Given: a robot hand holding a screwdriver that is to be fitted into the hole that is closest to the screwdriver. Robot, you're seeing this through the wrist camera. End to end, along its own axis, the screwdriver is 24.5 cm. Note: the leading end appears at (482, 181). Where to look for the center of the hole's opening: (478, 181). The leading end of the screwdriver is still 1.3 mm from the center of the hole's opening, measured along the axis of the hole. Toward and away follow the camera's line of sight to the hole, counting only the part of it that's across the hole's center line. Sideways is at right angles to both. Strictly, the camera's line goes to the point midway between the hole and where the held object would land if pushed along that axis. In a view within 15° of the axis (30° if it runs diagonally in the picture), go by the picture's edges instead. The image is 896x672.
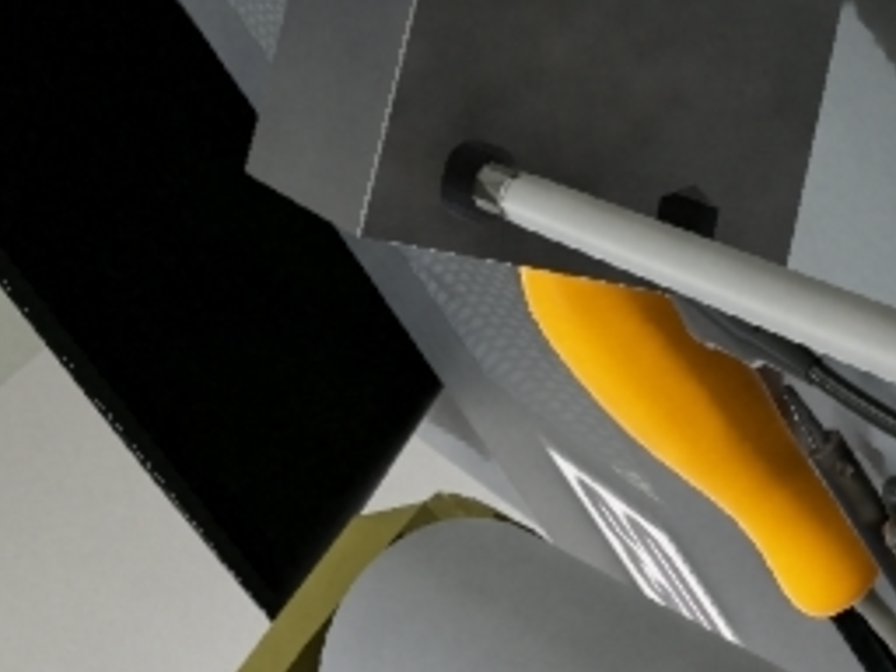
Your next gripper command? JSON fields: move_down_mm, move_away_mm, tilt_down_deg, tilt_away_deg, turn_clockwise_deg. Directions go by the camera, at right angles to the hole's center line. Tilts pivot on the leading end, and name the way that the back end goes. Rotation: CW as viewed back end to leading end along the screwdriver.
{"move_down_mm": 0.1, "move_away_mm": 0.2, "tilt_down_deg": 1, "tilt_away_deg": -1, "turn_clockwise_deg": 0}
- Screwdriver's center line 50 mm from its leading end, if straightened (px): (658, 259)
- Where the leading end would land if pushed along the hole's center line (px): (478, 179)
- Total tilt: 1.2 degrees
